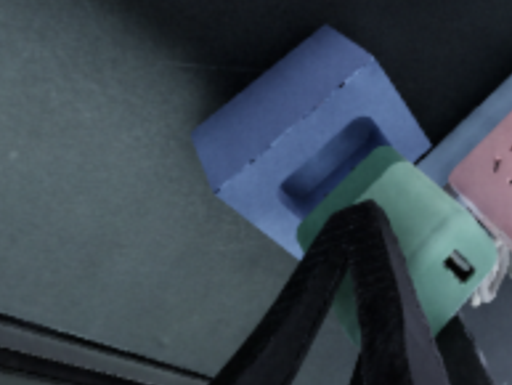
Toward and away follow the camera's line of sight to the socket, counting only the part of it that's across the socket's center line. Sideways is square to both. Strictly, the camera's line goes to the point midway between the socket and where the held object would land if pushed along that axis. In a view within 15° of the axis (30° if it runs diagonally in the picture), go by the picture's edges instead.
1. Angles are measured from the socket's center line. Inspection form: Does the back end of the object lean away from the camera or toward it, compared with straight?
The back end leans 7° toward the camera.

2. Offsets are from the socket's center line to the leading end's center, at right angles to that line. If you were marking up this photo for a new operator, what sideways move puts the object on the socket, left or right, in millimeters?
Right, 2 mm

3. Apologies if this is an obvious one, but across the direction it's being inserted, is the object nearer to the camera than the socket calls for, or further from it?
nearer

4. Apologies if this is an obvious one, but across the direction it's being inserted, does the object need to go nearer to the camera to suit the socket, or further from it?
further

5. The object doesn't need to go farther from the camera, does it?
Yes, it does.
